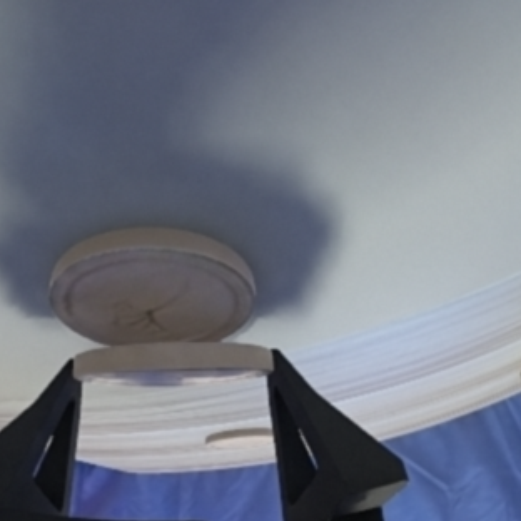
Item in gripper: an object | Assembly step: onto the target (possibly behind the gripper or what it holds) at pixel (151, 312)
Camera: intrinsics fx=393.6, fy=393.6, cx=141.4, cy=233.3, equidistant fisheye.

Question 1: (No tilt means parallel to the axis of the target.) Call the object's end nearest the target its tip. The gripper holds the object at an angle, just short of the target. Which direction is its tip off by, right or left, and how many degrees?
Left, 2 degrees
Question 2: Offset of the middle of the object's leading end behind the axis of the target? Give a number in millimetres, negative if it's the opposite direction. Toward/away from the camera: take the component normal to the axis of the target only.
17.7
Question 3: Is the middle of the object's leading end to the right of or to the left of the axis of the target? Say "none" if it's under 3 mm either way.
Right
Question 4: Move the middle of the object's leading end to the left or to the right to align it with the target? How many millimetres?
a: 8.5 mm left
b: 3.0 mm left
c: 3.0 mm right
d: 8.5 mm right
a
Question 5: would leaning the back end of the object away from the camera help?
no
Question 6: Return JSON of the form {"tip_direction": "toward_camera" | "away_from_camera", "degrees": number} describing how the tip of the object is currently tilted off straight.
{"tip_direction": "toward_camera", "degrees": 15}
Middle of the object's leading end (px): [172, 358]
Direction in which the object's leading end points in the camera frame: [0.00, -0.90, 0.44]
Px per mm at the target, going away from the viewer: 1.3
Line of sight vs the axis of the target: 61°
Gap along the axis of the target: 11.7 mm
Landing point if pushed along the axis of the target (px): [173, 333]
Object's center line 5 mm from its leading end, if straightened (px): [172, 370]
